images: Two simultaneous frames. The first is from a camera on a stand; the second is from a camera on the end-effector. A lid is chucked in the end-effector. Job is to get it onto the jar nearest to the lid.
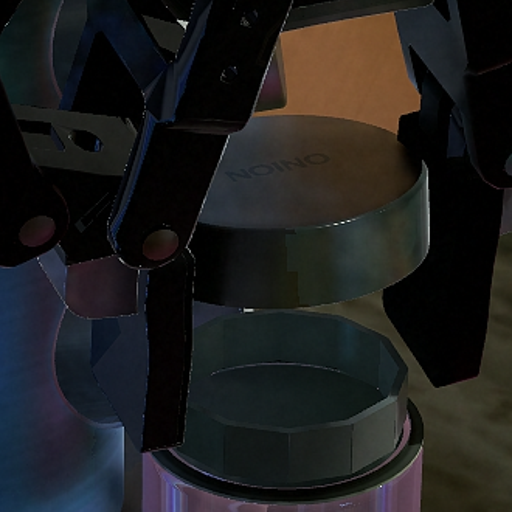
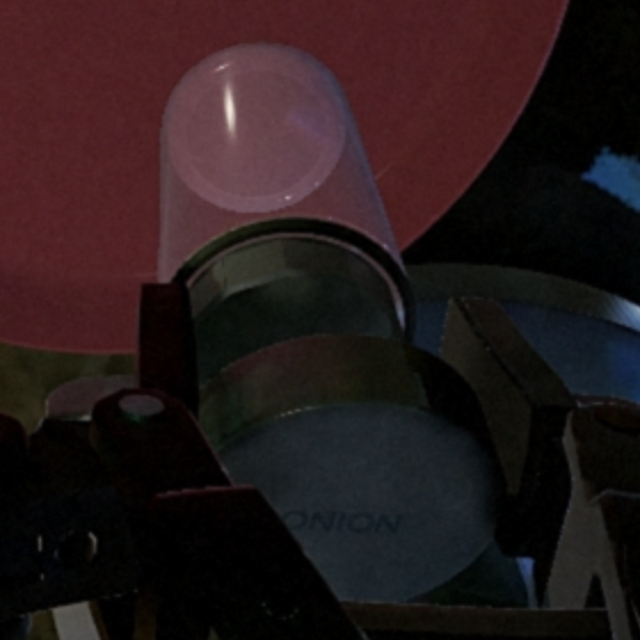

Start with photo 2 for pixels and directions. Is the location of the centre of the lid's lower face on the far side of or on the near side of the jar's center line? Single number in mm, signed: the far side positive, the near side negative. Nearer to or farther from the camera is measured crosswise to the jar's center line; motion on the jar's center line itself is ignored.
-2.9
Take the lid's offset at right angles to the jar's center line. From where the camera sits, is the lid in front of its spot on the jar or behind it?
in front
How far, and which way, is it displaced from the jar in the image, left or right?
3.2 mm right
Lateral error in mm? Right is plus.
3.2 mm
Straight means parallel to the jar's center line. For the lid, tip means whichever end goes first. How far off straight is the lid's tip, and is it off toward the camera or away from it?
5°, toward the camera
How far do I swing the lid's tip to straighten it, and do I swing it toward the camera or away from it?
5°, away from the camera
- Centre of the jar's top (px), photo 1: [284, 368]
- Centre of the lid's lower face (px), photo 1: [283, 247]
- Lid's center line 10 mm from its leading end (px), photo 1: [280, 185]
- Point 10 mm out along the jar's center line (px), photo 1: [286, 311]
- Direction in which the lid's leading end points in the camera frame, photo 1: [0.04, 0.91, 0.41]
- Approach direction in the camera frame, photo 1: [-0.02, 0.88, 0.47]
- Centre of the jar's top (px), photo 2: [290, 367]
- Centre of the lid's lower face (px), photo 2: [326, 448]
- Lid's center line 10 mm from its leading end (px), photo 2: [336, 503]
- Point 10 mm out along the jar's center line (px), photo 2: [297, 407]
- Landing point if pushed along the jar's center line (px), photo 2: [308, 349]
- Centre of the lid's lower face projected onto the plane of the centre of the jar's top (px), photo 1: [280, 382]
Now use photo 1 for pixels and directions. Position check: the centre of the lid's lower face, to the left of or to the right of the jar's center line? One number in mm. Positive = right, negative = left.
-0.7
